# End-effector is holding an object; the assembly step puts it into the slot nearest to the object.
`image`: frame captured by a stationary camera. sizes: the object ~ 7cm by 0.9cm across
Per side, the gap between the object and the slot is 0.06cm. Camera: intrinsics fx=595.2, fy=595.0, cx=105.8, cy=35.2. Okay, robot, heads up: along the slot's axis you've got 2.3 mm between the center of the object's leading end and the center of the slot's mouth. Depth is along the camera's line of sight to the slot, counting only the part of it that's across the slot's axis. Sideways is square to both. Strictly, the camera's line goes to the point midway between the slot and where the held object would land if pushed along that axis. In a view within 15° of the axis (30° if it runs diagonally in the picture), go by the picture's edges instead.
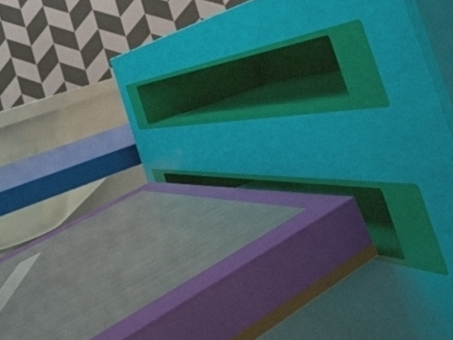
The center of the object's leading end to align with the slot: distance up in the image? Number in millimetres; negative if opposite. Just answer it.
-1

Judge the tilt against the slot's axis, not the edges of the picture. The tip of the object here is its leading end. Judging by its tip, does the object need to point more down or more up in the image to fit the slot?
down

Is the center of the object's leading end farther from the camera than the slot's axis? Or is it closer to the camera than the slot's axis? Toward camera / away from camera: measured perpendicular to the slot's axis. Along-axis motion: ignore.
Farther

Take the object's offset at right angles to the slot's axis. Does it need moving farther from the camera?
No.

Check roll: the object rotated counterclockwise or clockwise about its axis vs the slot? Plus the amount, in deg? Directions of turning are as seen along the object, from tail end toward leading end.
0°

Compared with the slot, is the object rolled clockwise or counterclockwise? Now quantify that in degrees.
0°
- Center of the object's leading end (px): [233, 208]
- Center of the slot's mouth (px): [249, 204]
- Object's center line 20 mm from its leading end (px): [149, 255]
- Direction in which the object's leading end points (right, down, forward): [0.86, -0.32, 0.40]
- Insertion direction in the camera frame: [0.89, -0.25, 0.38]
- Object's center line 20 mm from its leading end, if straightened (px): [145, 246]
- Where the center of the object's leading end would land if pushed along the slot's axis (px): [243, 203]
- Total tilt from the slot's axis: 5°
